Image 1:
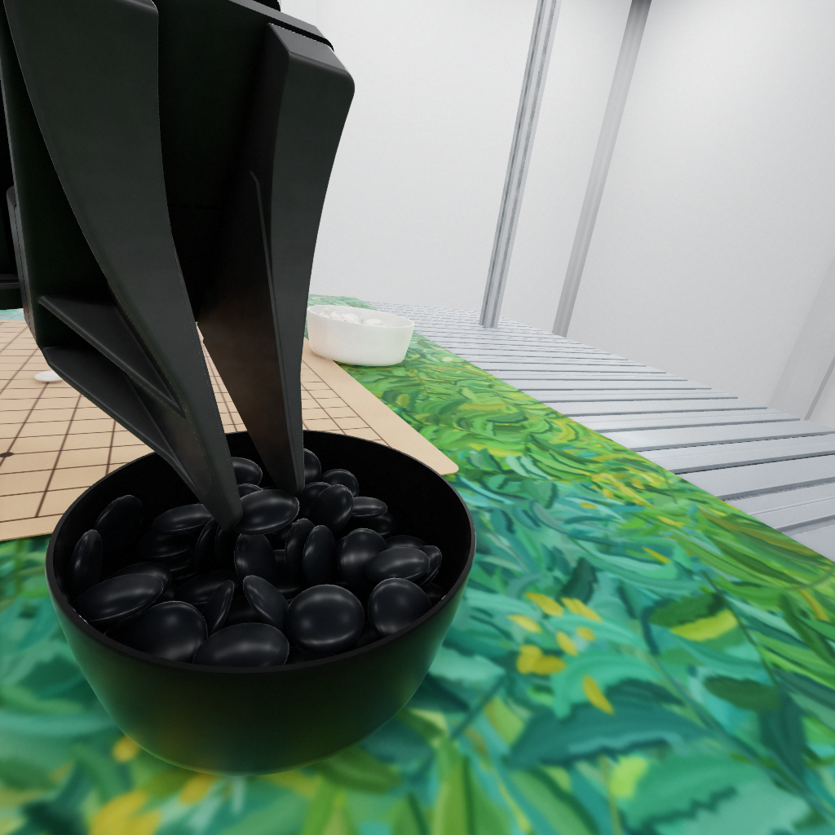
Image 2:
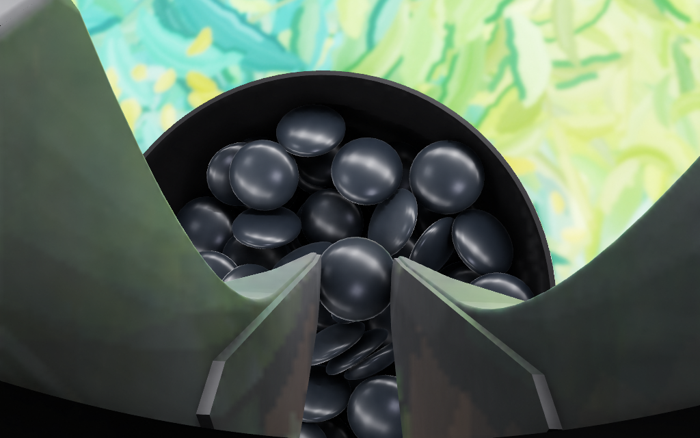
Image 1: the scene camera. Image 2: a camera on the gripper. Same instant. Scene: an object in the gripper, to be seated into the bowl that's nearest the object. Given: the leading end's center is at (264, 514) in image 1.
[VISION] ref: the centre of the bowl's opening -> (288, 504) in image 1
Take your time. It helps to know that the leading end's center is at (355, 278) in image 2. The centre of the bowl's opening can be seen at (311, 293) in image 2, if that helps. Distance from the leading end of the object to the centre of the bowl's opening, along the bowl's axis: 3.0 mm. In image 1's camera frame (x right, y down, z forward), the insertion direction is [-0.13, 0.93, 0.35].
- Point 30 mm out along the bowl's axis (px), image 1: (291, 423)
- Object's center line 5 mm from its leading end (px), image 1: (261, 501)
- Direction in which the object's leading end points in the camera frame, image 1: [0.00, 0.90, 0.43]
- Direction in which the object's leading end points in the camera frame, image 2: [-0.06, 0.11, 0.99]
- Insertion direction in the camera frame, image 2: [0.08, 0.17, 0.98]
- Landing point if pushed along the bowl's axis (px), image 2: (356, 279)
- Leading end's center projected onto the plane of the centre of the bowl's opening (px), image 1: (264, 522)

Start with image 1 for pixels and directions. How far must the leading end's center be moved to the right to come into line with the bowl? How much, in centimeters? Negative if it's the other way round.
0.76

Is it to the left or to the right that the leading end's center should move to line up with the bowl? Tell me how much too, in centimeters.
0.76 cm right

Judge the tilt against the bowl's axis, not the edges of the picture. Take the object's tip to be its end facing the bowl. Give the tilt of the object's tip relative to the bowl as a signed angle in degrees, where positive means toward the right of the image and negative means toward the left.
+9°

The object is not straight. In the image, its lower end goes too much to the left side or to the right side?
right

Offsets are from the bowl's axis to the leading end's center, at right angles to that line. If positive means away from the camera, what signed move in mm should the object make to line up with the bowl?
+10.2 mm

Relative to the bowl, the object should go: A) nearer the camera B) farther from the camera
B
